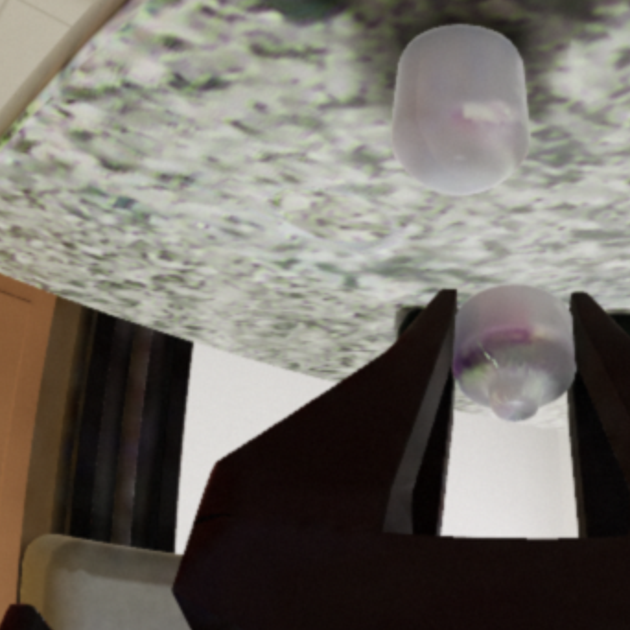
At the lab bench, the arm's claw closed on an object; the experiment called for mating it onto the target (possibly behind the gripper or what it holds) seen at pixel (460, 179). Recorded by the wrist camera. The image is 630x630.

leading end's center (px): [513, 325]
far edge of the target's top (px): [461, 198]
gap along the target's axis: 3.11 cm
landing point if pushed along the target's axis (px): [508, 181]
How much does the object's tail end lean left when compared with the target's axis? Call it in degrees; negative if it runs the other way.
1
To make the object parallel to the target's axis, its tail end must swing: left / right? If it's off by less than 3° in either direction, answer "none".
none
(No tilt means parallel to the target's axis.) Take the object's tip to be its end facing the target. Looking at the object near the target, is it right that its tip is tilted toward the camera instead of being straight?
No
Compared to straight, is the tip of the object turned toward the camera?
No
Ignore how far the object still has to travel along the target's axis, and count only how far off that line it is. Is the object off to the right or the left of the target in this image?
The right
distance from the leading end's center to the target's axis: 0.99 cm
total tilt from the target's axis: 27°
